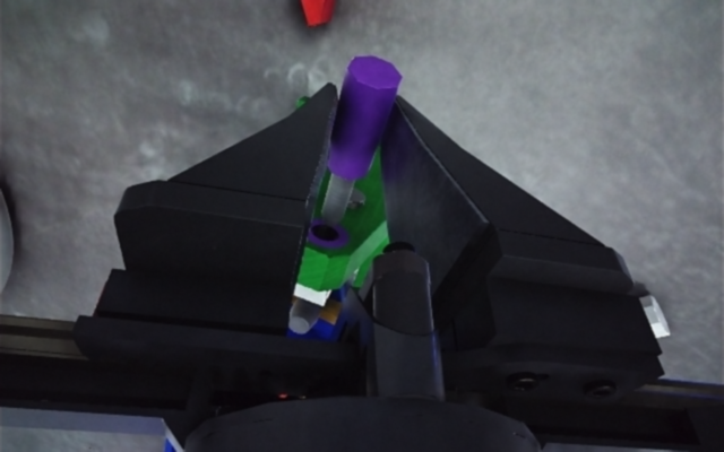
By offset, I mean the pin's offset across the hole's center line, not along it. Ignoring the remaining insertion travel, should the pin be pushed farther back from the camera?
No.
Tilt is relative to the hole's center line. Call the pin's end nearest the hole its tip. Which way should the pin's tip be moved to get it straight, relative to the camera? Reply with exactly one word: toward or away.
toward
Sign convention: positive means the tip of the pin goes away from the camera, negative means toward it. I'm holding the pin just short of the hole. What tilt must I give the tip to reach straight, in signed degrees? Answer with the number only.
-20
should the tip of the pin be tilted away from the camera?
no
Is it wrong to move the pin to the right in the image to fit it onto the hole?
Yes
